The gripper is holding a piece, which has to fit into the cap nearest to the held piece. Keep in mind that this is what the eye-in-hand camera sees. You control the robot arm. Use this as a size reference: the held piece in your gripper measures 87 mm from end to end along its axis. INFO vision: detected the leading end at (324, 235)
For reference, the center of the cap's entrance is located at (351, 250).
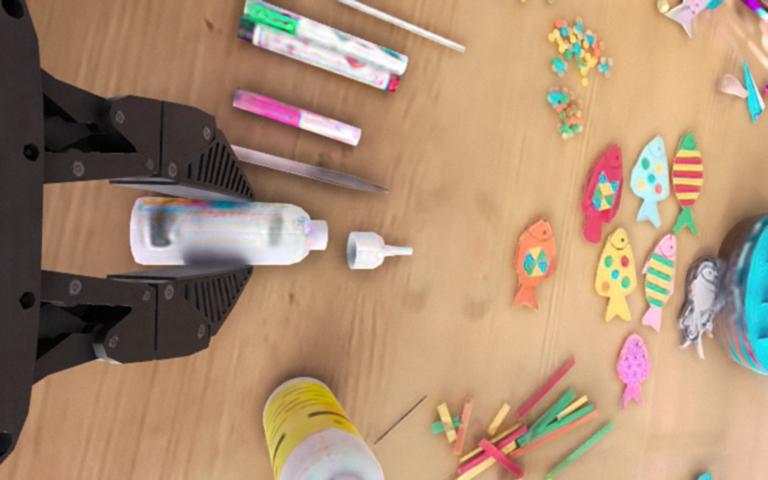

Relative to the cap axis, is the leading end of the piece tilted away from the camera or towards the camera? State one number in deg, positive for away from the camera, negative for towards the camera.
+0.4

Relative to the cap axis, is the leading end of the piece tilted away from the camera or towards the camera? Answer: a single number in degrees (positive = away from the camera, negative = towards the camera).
+0.4

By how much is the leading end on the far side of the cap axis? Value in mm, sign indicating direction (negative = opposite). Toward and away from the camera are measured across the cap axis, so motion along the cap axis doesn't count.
+1.7

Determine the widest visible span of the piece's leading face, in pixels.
29 px

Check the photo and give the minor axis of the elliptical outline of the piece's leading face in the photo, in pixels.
7 px

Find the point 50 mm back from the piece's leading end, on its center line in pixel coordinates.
(222, 232)

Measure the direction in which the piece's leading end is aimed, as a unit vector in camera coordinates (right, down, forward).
[0.93, 0.02, 0.37]

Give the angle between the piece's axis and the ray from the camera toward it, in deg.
76.6°

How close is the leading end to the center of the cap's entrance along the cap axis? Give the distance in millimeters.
14.8 mm

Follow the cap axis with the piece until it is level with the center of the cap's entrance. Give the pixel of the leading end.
(351, 235)
